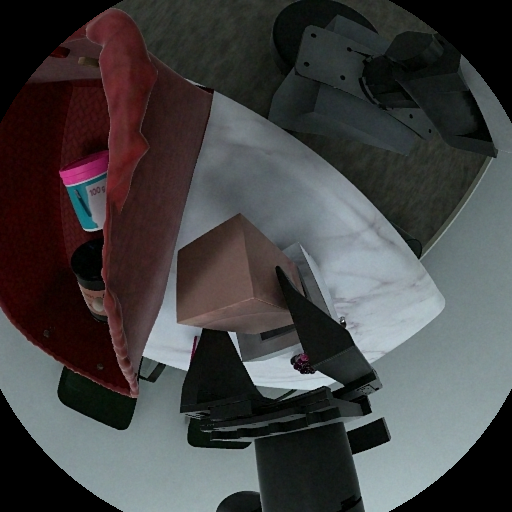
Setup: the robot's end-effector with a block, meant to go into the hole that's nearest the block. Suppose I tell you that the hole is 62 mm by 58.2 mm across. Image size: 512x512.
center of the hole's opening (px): (279, 305)
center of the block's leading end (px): (275, 300)
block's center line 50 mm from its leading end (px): (248, 288)
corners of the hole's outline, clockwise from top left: (249, 293), (296, 269), (316, 318), (262, 340)
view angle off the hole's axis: 28 degrees
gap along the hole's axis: 11.8 mm
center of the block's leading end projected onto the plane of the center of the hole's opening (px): (280, 302)
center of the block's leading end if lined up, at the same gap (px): (274, 303)
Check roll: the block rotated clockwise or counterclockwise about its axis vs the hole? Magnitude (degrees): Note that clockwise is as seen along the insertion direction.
clockwise, 6 degrees
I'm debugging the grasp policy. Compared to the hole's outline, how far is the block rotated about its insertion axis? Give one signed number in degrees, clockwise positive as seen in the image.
6°
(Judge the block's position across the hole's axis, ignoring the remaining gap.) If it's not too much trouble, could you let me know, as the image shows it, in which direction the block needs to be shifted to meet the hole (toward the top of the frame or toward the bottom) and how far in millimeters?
Toward the bottom of the frame, 2.9 mm
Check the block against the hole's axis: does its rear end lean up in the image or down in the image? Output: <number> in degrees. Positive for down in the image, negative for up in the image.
1
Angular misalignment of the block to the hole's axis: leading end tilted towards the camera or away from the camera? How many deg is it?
away, 1 degree
